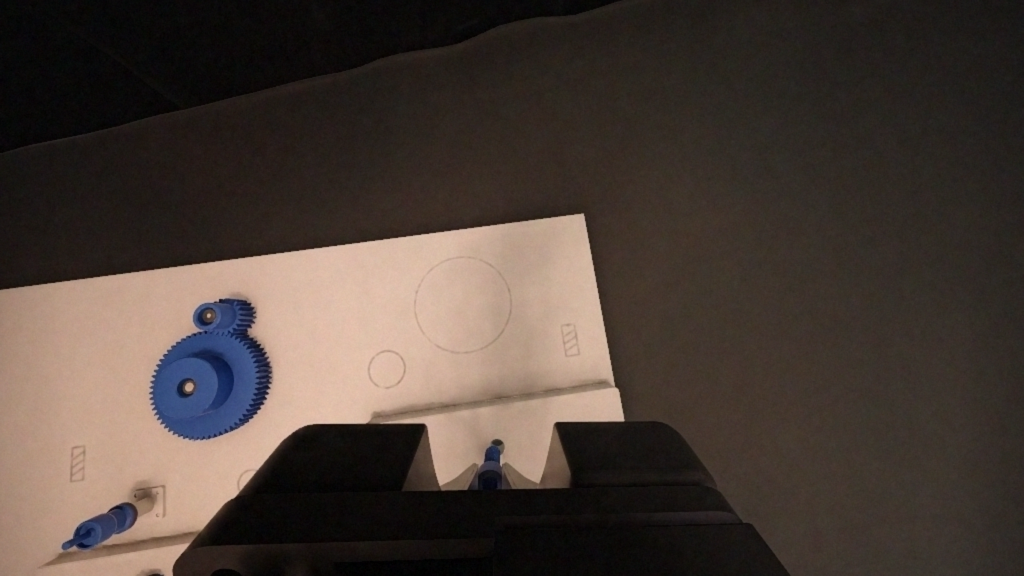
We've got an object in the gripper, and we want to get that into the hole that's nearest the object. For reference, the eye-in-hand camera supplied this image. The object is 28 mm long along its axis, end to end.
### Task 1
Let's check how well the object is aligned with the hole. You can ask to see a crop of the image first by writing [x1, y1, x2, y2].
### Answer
[430, 420, 530, 520]
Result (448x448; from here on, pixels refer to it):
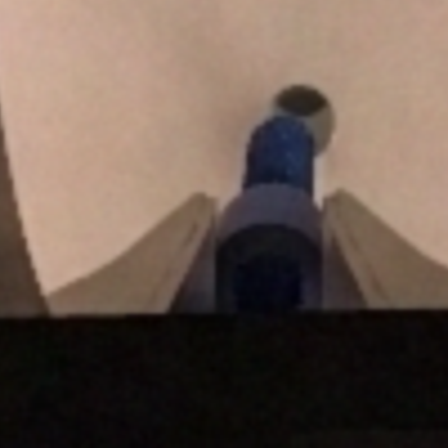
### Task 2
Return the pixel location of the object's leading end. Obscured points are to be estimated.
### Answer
(281, 147)
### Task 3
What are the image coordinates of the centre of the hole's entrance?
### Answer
(298, 123)
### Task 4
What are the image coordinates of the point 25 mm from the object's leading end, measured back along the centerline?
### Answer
(268, 267)
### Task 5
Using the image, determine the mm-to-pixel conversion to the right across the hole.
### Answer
7.9
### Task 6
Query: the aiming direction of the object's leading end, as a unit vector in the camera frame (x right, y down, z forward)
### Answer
[-0.01, 0.05, 1.00]
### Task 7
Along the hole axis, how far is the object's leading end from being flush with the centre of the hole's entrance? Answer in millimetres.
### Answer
3.6 mm
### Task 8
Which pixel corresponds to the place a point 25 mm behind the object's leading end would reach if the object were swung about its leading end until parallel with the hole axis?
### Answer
(270, 248)
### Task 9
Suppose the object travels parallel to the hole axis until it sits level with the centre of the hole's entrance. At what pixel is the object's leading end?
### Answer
(282, 135)
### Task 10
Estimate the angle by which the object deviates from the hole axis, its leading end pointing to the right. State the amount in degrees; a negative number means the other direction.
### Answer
0
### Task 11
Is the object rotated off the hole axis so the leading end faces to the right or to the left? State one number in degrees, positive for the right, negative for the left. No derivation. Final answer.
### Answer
0
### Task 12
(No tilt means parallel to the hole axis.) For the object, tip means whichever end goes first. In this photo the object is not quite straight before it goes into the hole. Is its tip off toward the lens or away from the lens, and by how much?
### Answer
Toward the lens, 4°
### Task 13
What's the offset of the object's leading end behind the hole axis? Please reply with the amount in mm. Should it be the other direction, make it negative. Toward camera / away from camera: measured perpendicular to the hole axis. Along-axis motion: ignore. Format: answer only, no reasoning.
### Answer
1.6
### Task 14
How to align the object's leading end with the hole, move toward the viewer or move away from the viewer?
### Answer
toward
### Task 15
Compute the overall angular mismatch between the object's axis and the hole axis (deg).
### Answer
4°
